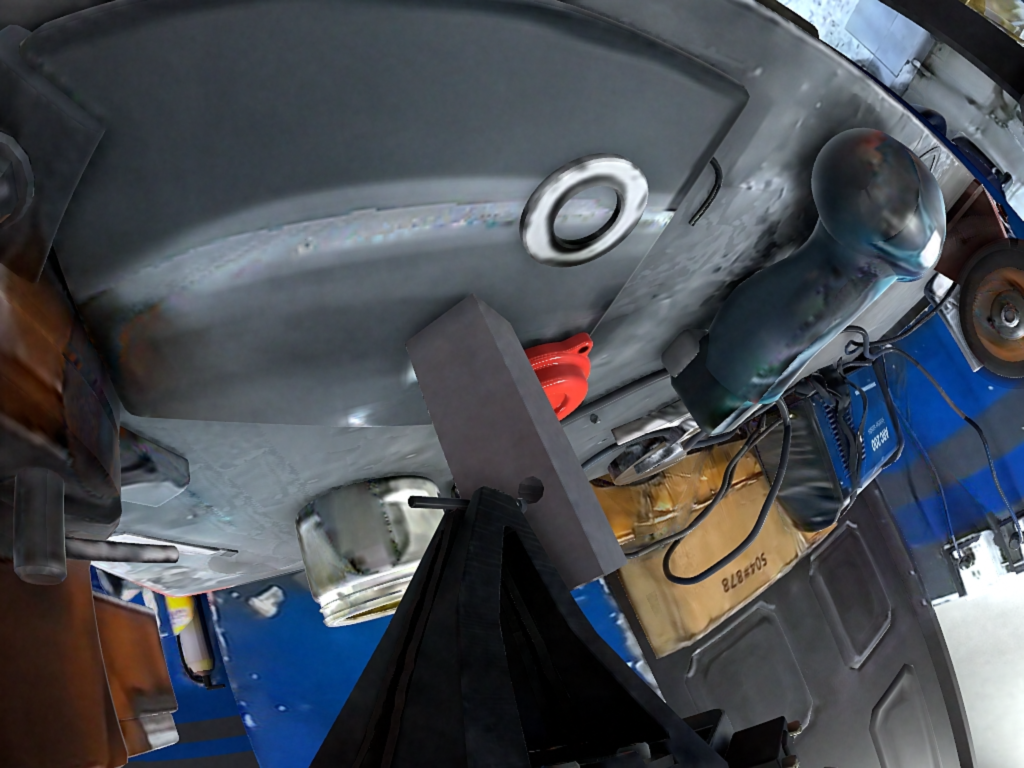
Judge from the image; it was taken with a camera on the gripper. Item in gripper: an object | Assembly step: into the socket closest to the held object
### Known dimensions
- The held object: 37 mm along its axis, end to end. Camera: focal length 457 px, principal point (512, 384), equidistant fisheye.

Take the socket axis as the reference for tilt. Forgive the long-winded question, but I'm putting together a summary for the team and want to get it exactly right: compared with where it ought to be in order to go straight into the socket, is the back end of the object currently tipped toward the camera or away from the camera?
Away
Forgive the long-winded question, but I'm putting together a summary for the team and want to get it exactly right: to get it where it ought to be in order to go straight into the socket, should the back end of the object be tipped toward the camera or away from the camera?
Toward
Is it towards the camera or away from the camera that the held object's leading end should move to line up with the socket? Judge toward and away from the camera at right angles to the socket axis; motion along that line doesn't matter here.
Towards
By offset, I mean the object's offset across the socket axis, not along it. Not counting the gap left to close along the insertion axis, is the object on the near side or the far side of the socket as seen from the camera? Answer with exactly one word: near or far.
far
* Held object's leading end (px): (521, 506)
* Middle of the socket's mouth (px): (530, 490)
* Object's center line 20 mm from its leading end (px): (468, 504)
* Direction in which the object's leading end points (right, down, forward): [0.62, 0.22, 0.75]
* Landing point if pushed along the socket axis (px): (525, 506)
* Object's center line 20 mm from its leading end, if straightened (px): (483, 504)
